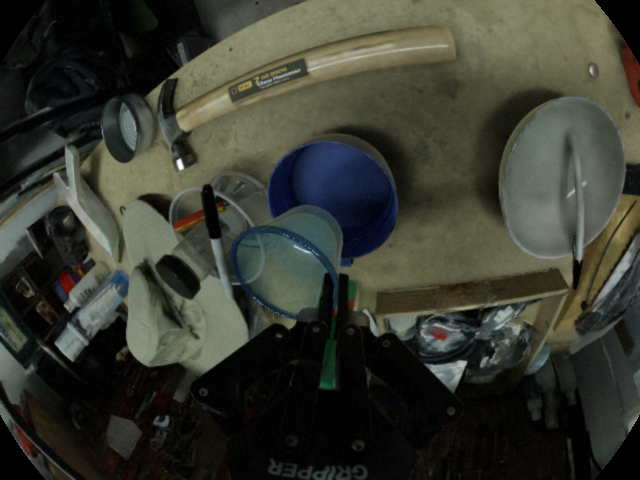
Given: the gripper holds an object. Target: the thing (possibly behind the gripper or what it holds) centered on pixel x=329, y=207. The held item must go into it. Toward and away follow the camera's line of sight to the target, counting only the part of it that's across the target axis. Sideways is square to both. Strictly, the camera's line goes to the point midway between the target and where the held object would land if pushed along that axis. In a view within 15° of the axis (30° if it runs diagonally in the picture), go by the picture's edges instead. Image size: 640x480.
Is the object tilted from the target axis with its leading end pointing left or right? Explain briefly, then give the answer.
Leading end at (313,232)
50 mm back along its center line: (287,270)
If it were straight, that would be at (293,272)
The difference has a component of 6.8 px left
At about 1.46 px/mm, that's 6.8 / 1.46 = 4.7 mm
Its tail end leans asin(4.7 / 50) = 5° that way, so its leading end points right
=> right

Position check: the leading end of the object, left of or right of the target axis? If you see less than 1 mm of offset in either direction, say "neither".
left

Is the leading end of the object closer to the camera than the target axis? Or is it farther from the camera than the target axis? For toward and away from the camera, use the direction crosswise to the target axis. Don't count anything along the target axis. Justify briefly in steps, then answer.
Leading end at (313,232), target at (329,207)
Gap along the axis ≈ 3.8 mm
Pushed straight in, it lands at (314,229)
Its miss has a component of 26.5 px farther from the camera
Scale that way ≈ 1.02 px/mm
Offset = 26.5 / 1.02 = 26.0 mm
=> farther

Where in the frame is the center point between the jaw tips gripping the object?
(335,282)

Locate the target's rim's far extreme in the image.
(308,251)

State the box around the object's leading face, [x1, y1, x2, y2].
[285, 204, 342, 256]

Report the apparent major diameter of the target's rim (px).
129 px

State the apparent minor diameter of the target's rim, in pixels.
111 px

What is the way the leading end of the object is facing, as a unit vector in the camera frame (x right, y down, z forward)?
[0.34, -0.55, 0.77]

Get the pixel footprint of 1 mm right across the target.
1.3

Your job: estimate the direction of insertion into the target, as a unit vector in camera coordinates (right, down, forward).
[0.25, -0.57, 0.78]

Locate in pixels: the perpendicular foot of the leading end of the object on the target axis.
(328,209)
